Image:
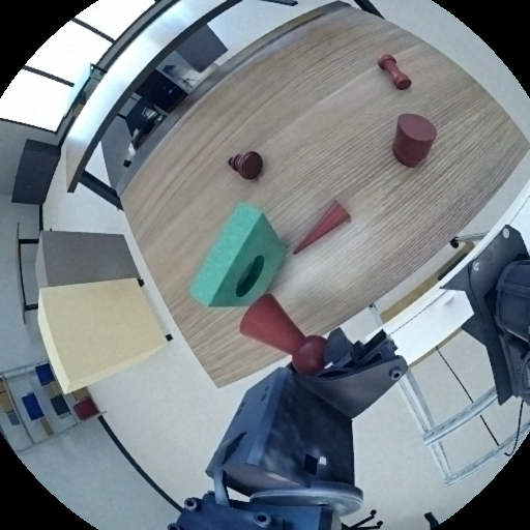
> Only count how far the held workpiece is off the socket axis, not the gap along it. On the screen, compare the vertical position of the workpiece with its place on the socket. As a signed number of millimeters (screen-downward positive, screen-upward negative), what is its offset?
+22.9 mm
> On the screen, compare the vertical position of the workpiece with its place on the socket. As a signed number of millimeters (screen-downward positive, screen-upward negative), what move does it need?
-22.9 mm
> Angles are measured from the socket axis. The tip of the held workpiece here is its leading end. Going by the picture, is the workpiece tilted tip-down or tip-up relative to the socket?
tip-up
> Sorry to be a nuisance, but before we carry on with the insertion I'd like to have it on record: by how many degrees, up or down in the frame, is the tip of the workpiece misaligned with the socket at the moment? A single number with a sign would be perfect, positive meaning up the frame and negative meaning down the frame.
+4°
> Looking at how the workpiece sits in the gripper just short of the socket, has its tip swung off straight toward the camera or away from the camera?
Its tip has swung 7° away from the camera.
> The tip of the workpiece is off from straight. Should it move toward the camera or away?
toward
